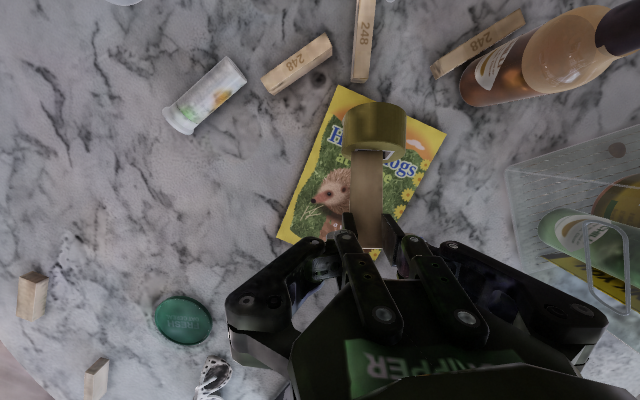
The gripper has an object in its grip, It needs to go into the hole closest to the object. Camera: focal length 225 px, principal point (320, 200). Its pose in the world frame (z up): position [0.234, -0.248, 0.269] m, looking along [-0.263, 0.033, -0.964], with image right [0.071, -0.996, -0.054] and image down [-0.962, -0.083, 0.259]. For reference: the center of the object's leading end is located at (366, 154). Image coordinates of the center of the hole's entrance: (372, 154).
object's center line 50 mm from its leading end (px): (366, 214)
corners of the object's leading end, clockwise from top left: (351, 150), (382, 149), (380, 158), (351, 158)
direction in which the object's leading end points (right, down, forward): [0.04, -0.97, 0.23]
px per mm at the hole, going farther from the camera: 0.4
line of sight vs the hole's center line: 69°
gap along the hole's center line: 1 mm
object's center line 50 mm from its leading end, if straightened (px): (362, 214)
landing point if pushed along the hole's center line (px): (366, 153)

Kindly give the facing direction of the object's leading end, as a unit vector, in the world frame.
[0.88, 0.05, -0.48]

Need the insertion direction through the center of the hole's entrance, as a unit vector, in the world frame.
[0.91, 0.00, -0.41]

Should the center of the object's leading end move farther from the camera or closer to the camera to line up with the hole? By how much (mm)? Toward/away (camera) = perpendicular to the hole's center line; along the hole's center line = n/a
Can't tell exactly from this view: somewhere between 1 mm farther and 11 mm farther. I'd look again from closer, or from another side.

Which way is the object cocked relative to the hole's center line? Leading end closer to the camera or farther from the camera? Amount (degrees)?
farther, 4°

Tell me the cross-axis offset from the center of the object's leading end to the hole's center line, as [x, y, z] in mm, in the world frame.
[-0.7, -5.4, -1.6]

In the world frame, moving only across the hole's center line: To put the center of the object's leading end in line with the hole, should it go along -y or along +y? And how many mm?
-y, 5 mm

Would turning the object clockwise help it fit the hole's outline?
Yes.

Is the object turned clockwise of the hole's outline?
No.

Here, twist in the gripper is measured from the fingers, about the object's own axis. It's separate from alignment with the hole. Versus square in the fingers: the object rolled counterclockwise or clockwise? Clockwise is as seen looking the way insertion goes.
counterclockwise

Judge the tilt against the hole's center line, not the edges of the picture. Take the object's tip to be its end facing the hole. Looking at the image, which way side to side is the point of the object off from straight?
Left

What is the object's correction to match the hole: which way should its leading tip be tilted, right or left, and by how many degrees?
Right, 4 degrees

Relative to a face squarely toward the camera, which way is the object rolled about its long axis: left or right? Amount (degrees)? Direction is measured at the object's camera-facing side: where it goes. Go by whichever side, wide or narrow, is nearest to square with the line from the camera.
right, 4°
